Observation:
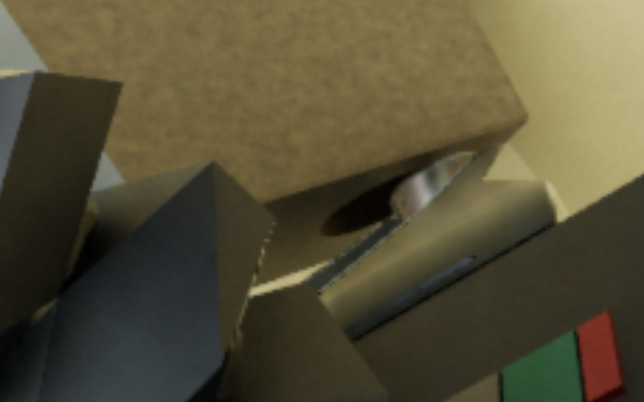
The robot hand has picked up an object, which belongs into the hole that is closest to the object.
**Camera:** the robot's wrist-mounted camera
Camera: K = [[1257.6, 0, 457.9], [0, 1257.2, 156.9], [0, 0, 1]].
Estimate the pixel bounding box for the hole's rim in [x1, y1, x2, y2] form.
[320, 165, 447, 236]
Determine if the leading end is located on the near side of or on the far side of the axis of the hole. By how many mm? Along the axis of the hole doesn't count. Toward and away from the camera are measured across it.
near side, 3.2 mm
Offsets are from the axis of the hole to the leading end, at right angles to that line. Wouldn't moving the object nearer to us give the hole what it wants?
No
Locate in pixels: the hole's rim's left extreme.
(320, 234)
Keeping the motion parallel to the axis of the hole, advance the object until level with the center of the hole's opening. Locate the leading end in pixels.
(431, 170)
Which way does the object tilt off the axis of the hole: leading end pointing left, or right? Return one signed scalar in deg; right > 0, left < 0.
1
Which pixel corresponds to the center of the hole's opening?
(384, 201)
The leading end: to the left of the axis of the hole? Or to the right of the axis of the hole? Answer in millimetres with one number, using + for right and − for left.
6.8
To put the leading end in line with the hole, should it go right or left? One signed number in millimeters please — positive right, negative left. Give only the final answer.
-6.8
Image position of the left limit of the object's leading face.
(388, 200)
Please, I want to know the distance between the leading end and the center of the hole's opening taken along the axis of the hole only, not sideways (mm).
0.9 mm
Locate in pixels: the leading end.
(435, 176)
